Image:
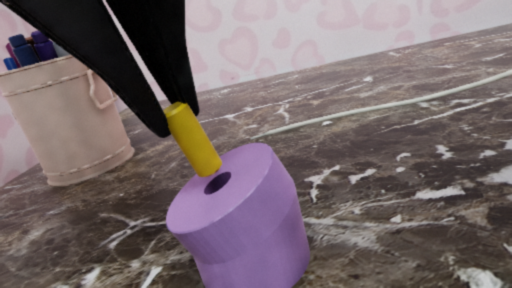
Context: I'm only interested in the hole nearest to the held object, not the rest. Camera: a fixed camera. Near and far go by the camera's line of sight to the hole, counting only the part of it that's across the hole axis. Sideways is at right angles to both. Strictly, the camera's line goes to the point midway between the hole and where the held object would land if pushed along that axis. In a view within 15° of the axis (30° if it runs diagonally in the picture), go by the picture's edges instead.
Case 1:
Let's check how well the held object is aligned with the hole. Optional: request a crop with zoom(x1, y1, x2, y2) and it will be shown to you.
zoom(110, 80, 260, 230)
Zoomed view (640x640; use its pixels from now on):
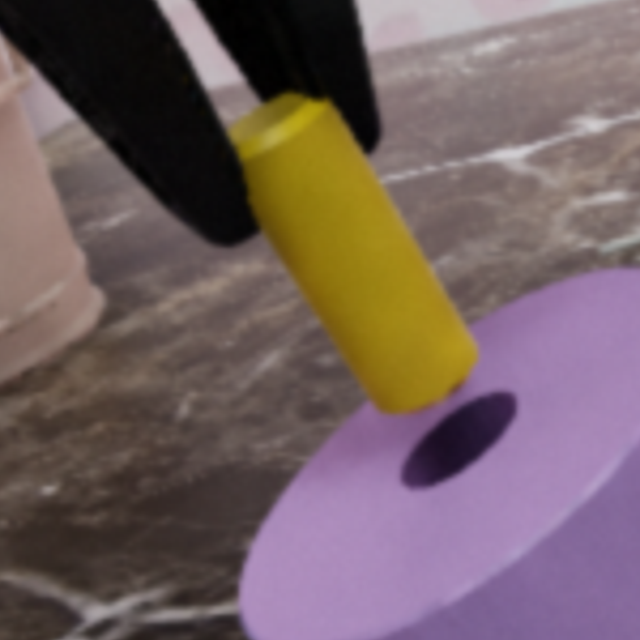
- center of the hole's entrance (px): [459, 439]
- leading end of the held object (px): [431, 384]
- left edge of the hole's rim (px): [402, 483]
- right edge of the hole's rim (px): [515, 394]
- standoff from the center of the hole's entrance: 8 mm
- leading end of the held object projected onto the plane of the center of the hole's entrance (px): [477, 443]
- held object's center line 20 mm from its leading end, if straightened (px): [311, 230]
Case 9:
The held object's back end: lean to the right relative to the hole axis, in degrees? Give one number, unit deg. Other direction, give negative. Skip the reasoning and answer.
6
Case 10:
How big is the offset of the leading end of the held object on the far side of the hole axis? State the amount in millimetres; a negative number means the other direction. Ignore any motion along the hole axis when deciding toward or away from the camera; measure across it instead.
-4
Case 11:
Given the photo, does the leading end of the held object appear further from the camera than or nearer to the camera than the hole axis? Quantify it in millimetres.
4 mm nearer
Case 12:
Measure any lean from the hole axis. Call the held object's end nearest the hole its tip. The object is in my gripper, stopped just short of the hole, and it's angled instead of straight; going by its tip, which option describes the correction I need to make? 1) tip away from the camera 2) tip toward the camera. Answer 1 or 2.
2
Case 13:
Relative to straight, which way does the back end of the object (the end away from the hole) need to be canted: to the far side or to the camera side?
Far side
